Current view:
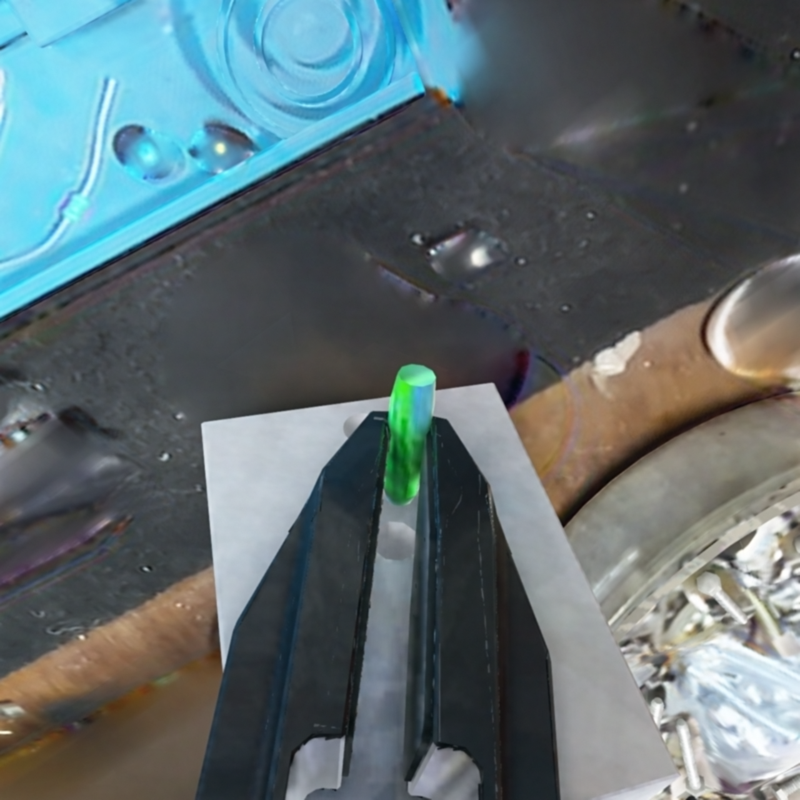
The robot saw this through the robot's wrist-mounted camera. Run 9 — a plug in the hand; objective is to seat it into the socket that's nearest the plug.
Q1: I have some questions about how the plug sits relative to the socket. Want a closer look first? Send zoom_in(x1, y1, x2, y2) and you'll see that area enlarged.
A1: zoom_in(210, 350, 590, 730)
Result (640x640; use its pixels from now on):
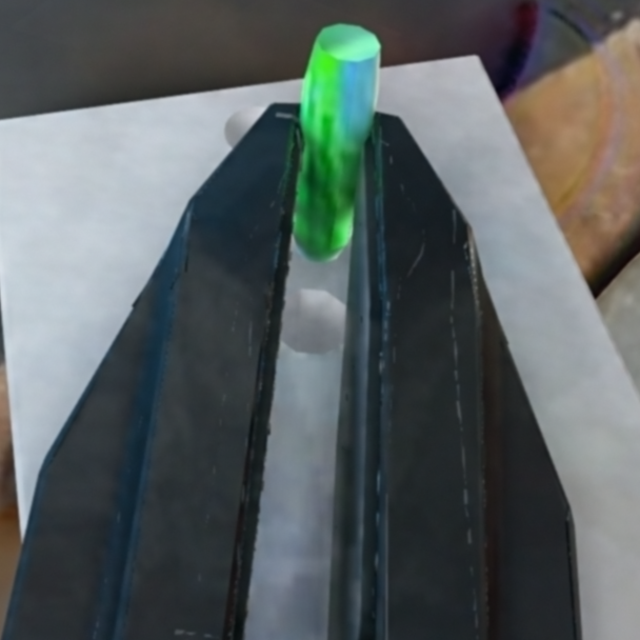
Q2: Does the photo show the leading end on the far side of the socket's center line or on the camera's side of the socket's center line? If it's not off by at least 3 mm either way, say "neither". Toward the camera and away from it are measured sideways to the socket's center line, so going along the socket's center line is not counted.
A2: Camera's side
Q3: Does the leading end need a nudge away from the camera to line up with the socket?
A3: Yes
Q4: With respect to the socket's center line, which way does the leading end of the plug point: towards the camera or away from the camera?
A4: Towards
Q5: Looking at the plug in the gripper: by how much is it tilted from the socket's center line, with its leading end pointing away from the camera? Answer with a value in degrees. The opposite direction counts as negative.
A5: -10
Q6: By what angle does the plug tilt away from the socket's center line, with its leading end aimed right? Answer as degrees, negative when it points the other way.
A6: -2
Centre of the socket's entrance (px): (312, 321)
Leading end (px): (317, 245)
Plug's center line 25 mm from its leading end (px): (351, 54)
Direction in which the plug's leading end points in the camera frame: [-0.12, 0.79, 0.60]
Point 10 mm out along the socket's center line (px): (318, 275)
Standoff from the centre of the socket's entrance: 23.0 mm
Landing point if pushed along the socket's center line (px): (303, 356)
